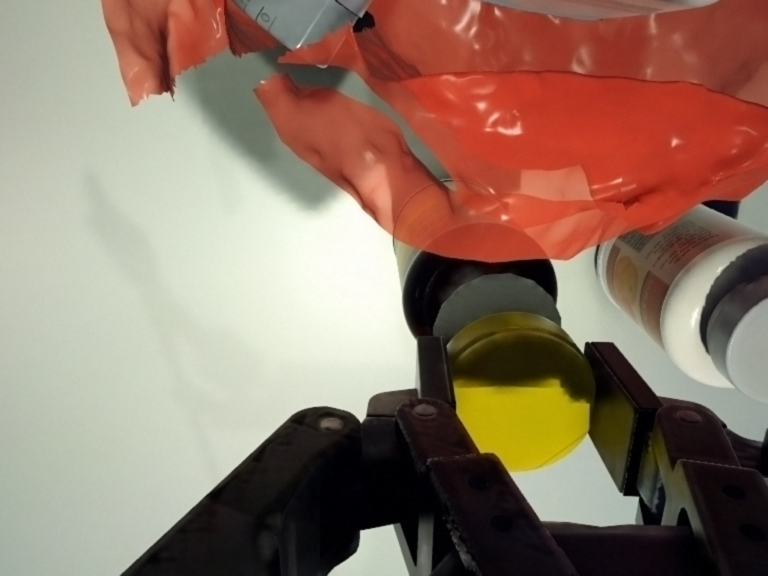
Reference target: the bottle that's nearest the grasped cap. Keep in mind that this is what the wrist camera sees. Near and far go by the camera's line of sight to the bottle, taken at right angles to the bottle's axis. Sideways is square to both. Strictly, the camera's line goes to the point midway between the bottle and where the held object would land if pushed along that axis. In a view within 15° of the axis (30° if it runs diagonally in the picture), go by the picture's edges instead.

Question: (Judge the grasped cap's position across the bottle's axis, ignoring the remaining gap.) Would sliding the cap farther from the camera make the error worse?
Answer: Yes

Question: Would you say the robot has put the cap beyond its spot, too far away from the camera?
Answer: Yes

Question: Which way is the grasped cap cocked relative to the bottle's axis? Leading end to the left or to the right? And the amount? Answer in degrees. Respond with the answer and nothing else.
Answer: 3° right

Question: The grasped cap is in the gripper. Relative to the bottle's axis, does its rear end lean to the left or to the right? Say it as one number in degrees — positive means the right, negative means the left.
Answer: -3

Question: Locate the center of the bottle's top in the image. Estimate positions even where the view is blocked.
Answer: [497, 334]

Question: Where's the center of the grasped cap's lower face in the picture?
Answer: [509, 379]

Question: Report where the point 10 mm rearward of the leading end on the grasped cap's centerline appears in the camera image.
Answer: [515, 398]

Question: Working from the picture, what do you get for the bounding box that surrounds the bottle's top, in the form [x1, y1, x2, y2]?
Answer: [433, 273, 561, 391]

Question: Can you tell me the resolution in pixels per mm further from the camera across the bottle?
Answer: 3.2

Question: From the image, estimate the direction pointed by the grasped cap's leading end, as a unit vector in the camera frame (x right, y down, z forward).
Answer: [0.02, -0.35, 0.94]

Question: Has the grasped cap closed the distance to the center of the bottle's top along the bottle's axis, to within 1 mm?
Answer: No

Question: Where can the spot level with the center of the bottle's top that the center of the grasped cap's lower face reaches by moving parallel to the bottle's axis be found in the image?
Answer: [502, 365]

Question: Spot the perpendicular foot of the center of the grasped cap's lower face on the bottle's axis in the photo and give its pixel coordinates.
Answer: [503, 347]
